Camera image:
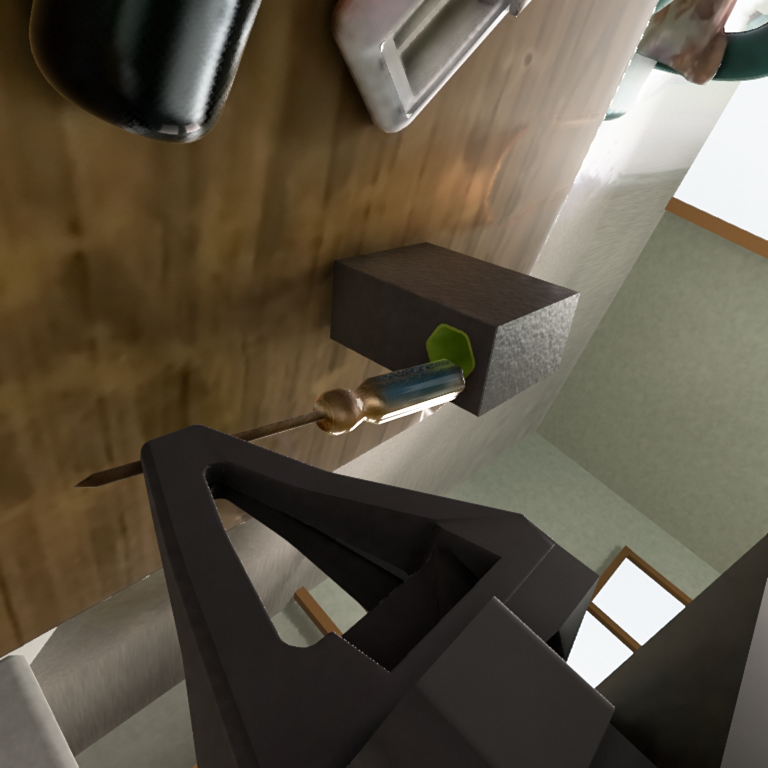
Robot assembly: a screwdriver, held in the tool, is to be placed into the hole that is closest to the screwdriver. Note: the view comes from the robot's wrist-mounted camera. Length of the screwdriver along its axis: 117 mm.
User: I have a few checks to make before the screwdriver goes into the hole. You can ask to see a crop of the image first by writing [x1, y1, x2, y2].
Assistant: [320, 290, 530, 500]
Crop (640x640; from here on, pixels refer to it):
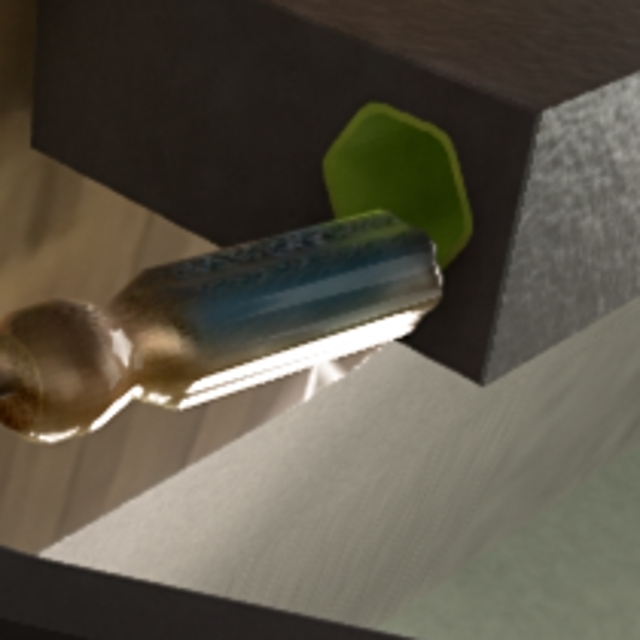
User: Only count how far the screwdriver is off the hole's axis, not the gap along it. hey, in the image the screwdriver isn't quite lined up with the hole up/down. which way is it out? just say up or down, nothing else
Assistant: down
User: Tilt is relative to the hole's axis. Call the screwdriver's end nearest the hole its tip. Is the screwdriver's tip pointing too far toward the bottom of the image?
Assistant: Yes
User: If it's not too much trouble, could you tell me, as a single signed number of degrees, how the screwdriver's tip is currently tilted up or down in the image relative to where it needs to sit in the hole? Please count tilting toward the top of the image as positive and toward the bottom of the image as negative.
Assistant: -6°
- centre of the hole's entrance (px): (395, 196)
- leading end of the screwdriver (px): (409, 266)
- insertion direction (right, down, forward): [0.69, -0.30, 0.66]
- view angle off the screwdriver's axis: 41 deg
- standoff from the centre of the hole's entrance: 2 mm
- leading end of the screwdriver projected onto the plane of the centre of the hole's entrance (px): (420, 261)
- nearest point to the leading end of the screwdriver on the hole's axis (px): (384, 200)
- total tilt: 6 deg
